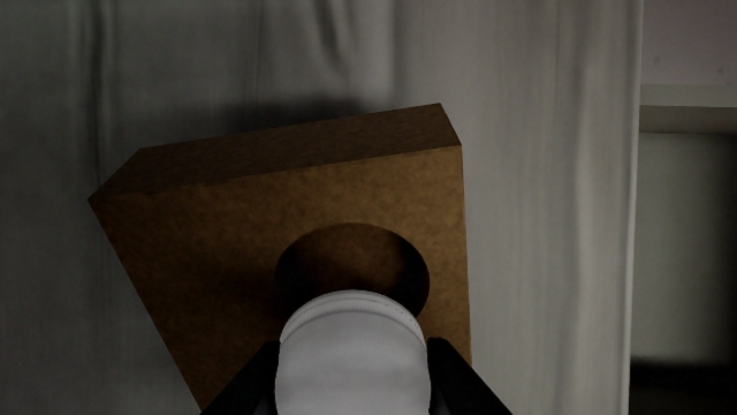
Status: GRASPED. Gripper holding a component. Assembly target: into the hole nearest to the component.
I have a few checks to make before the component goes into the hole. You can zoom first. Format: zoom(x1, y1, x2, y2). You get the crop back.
zoom(150, 70, 490, 410)
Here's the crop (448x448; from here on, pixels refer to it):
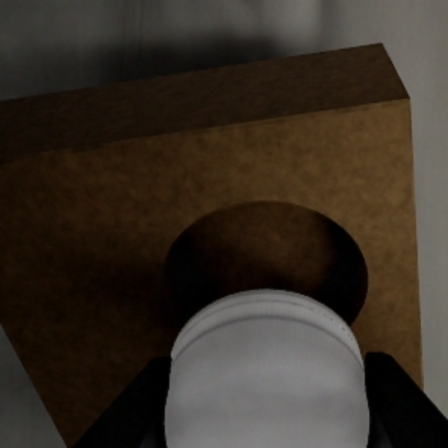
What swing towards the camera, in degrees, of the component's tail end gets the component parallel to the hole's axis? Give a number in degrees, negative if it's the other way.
-7
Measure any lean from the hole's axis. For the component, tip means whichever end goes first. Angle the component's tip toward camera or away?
toward
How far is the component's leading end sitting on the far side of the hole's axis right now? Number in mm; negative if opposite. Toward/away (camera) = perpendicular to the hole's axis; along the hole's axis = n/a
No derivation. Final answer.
+10.1
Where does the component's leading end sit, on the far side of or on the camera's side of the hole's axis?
far side
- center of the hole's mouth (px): [265, 287]
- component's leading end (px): [266, 368]
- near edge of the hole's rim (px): [265, 200]
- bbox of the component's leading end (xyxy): [170, 288, 360, 438]
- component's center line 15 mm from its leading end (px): [265, 439]
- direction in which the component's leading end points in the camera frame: [-0.03, -0.41, 0.91]
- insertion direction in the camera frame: [-0.02, -0.51, 0.86]
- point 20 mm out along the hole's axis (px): [264, 379]
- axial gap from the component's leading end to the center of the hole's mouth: 8.8 mm
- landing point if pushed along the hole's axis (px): [266, 330]
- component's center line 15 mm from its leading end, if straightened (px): [265, 447]
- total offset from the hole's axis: 10.1 mm
